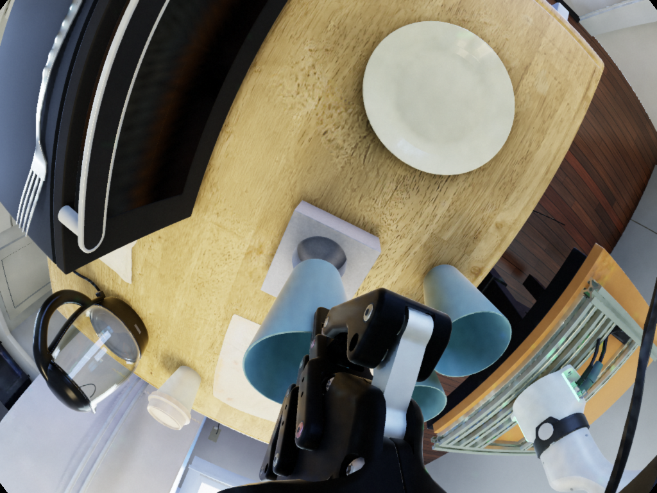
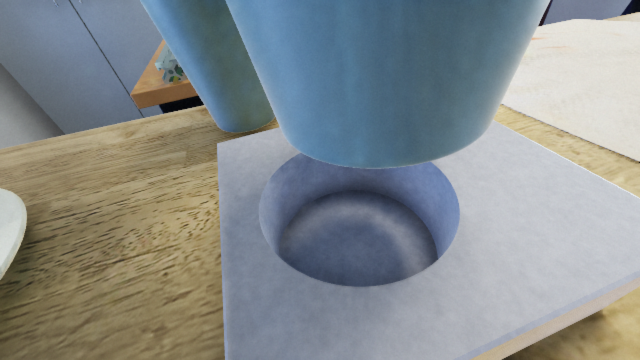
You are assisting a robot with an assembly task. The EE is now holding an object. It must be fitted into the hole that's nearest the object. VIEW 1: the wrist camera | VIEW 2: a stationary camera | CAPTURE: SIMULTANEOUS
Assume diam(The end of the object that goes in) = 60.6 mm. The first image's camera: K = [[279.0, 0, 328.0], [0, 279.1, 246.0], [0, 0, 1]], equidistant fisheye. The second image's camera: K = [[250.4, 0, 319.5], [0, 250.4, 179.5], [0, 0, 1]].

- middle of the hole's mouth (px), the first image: [319, 262]
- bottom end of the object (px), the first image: [315, 280]
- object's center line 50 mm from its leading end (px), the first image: [312, 309]
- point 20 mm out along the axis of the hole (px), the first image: [316, 270]
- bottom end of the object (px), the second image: [377, 117]
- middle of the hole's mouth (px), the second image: [353, 192]
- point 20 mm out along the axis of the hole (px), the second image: [352, 139]
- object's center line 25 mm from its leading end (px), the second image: [376, 9]
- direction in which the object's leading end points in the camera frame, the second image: [0.15, 0.79, 0.60]
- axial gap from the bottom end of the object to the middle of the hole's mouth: 2.24 cm
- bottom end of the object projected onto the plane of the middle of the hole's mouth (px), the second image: [374, 177]
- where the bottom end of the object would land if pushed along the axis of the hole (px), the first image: [318, 270]

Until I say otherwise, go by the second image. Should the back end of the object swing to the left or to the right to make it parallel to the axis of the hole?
right

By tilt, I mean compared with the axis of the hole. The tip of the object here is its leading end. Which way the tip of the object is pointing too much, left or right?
It points too much to the right.

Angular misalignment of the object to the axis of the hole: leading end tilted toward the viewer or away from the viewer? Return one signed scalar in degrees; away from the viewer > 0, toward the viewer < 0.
-4

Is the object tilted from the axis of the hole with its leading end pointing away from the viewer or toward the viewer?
toward

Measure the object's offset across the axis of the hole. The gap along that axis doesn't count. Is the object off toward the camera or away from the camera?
away from the camera

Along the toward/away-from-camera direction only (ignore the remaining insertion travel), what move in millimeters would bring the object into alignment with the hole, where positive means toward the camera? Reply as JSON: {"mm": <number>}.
{"mm": 7.4}

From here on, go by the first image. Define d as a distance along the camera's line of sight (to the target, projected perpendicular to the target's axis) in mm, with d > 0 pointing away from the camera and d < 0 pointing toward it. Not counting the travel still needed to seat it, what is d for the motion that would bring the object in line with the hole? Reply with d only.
-9.8
